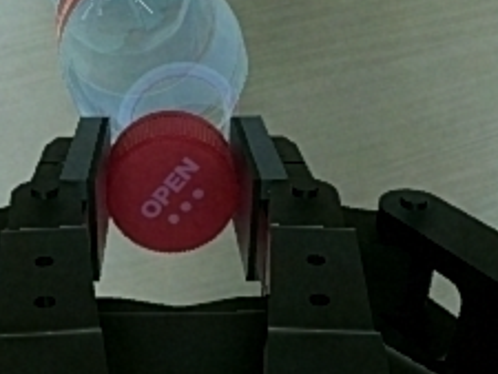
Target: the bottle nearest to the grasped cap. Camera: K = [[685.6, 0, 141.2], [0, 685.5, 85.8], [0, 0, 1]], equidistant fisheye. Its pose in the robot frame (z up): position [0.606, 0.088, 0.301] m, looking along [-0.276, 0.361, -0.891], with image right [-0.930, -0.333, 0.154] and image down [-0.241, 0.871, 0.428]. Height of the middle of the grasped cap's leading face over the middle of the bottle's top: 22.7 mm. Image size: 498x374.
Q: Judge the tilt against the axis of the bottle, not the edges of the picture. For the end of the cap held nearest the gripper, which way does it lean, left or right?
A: left
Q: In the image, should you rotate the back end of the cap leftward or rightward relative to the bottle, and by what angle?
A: Rightward, 7°
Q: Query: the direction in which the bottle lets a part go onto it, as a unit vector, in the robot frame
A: [0.00, 0.00, -1.00]
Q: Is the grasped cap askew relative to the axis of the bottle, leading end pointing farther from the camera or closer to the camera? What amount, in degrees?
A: Farther, 12 degrees
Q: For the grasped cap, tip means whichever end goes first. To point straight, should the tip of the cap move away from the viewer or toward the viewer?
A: toward
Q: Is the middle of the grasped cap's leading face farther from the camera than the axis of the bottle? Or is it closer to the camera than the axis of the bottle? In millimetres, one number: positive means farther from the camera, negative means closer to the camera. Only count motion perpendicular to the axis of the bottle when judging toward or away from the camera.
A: -2.3
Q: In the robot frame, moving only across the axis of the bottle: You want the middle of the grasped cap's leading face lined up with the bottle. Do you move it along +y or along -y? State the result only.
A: -y
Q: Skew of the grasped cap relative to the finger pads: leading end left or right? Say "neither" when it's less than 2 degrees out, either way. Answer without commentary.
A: neither
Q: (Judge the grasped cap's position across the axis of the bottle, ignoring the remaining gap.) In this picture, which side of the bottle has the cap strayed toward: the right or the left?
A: It has strayed toward the left.
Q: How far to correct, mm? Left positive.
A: -6.4 mm
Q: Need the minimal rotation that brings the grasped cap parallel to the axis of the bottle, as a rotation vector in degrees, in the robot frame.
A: [-5, -12, 0]
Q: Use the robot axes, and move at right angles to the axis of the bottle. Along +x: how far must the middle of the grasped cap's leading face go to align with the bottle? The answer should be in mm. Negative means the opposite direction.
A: -6.4
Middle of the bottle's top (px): (179, 120)
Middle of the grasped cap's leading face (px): (170, 169)
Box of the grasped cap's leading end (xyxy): [107, 110, 233, 224]
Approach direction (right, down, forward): [-0.15, -0.43, 0.89]
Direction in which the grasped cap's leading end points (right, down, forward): [0.02, -0.29, 0.96]
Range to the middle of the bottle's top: 17.7 cm
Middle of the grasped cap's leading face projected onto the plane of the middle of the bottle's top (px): (153, 122)
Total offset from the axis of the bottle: 6.8 mm
